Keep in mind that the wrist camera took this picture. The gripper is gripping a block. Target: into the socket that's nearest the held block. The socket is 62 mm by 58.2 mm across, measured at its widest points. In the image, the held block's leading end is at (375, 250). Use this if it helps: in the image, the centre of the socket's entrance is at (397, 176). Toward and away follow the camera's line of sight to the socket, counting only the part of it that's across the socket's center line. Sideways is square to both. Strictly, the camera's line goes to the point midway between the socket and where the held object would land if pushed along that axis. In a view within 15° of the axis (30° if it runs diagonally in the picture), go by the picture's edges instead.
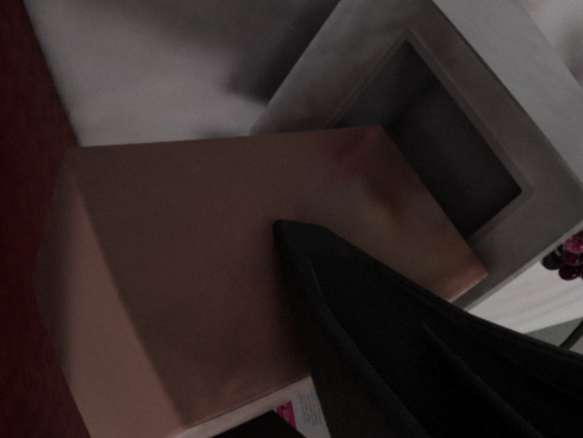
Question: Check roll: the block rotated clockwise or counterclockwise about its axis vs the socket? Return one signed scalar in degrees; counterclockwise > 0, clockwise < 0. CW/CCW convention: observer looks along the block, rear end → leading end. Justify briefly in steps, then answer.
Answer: Across its leading end, its midline runs from (330, 181) to (424, 322)
Matched to the socket, that would run from (331, 180) to (423, 322)
So it's rolled about 1° counterclockwise
So: 1
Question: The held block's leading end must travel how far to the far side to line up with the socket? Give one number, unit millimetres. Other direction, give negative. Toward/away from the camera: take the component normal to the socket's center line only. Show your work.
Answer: Leading end at (375, 250), socket at (397, 176)
Gap along the axis ≈ 1.0 mm
Pushed straight in, it lands at (377, 249)
Its miss has a component of 37.3 px to the far side
Scale that way ≈ 2.4 px/mm
Offset = 37.3 / 2.4 = 15.5 mm
So: -15.5
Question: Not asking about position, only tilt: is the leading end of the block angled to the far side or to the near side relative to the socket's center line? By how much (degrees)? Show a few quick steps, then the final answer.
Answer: Leading end at (375, 250)
50 mm back along its center line: (254, 291)
If it were straight, that would be at (250, 286)
The difference has a component of 2.0 px to the near side
At about 2.14 px/mm, that's 2.0 / 2.14 = 0.9 mm
Its rear end leans asin(0.9 / 50) = 1° that way, so its leading end points to the far side
So: Far side, 1°
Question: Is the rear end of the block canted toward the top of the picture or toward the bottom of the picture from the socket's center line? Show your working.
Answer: Leading end at (375, 250)
50 mm back along its center line: (254, 291)
If it were straight, that would be at (250, 286)
The difference has a component of 5.7 px toward the bottom of the picture
At about 3.78 px/mm, that's 5.7 / 3.78 = 1.5 mm
Its rear end leans asin(1.5 / 50) = 2° that way, so its leading end points toward the top of the picture
So: Down
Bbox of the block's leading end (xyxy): [289, 123, 491, 358]
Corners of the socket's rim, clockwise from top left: (406, 38), (523, 191), (387, 301), (305, 162)
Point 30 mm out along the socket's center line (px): (328, 187)
